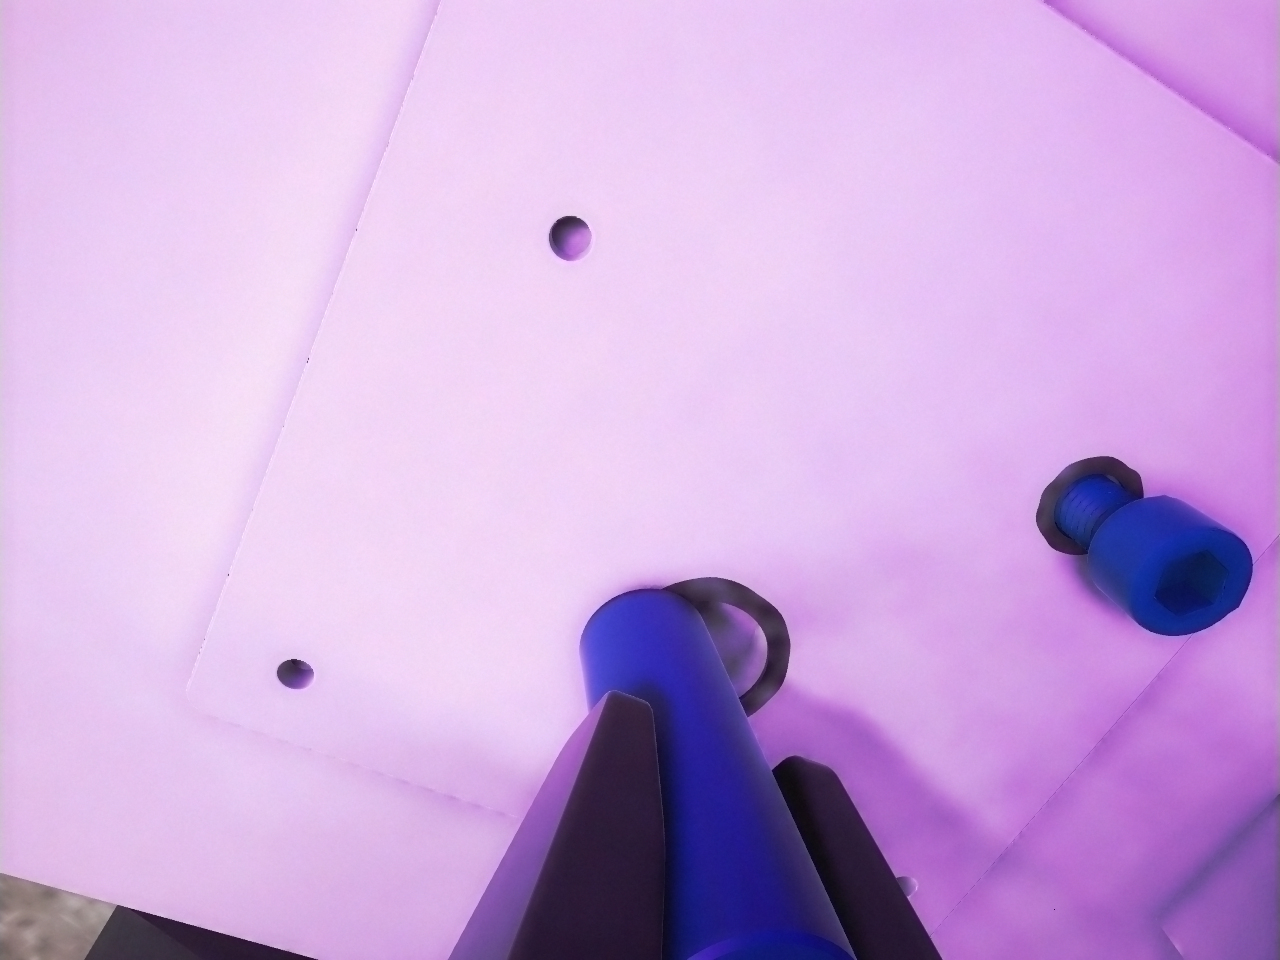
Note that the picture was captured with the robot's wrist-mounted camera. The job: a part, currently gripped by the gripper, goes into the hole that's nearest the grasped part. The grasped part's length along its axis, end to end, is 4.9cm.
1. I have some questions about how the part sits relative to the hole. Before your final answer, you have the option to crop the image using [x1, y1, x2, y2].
[350, 380, 930, 960]
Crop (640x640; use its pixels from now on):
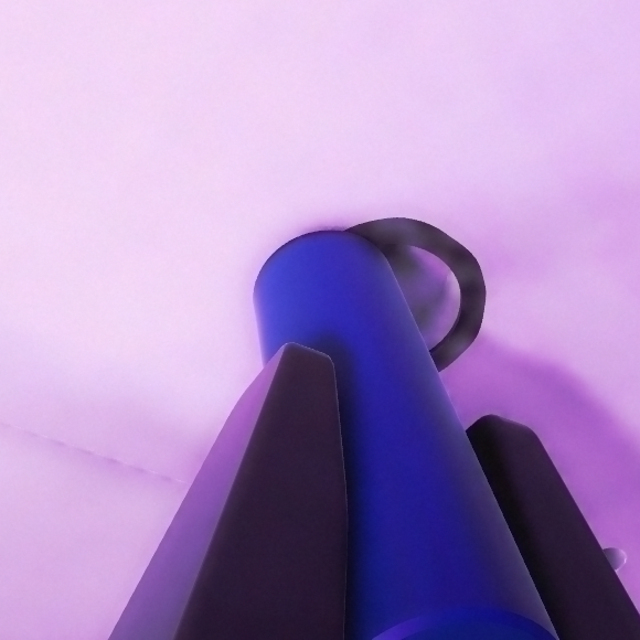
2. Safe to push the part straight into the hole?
Not yet. Swing the part's tail end 6° to the left and 3° further from the camera, pivoting on its leading end. Shift the part 6.8 mm to the right and 4.5 mm further from the camera. Then slide it straight in.
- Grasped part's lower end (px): [323, 292]
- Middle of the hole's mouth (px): [388, 307]
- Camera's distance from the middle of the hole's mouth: 10.5 cm
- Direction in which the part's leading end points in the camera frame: [-0.15, -0.32, 0.94]
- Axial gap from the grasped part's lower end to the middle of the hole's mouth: 1.6 mm
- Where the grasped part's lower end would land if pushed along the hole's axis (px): [322, 284]
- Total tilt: 6°
